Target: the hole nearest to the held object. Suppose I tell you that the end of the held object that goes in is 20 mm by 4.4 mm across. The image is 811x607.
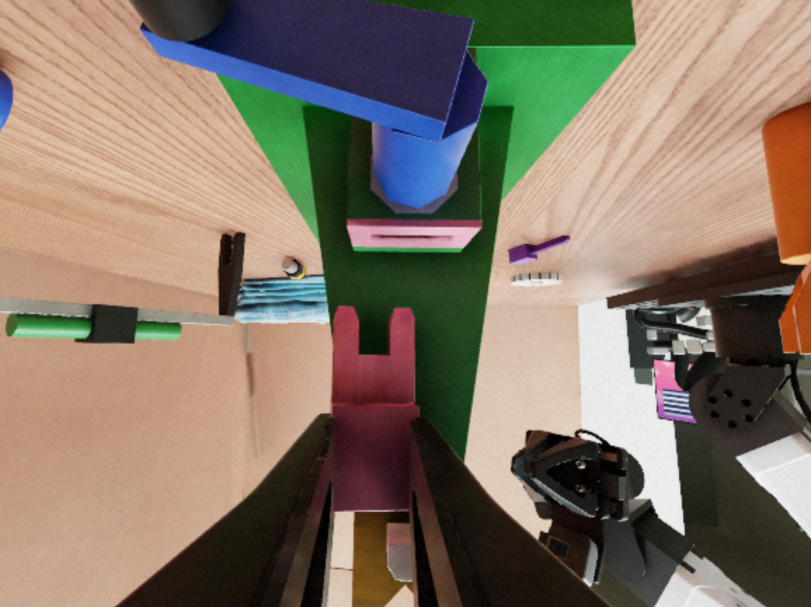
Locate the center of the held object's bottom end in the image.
(374, 307)

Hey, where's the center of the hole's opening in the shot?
(410, 238)

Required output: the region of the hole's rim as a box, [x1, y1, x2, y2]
[370, 235, 452, 241]

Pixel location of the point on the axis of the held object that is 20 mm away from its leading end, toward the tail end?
(372, 389)

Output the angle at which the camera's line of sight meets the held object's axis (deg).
85

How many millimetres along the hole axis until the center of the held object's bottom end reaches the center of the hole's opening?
18.4 mm

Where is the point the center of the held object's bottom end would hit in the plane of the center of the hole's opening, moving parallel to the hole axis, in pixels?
(375, 237)

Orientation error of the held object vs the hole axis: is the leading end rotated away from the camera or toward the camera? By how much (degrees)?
0°

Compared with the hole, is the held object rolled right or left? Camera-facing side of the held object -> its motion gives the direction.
Right

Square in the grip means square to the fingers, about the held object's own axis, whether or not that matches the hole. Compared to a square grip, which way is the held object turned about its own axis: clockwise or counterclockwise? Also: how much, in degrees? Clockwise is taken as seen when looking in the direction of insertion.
7° clockwise

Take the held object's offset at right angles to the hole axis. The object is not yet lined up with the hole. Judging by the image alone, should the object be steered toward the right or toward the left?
Toward the right

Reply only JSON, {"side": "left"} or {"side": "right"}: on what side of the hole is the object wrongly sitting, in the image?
{"side": "left"}

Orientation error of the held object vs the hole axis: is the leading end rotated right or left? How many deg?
0°
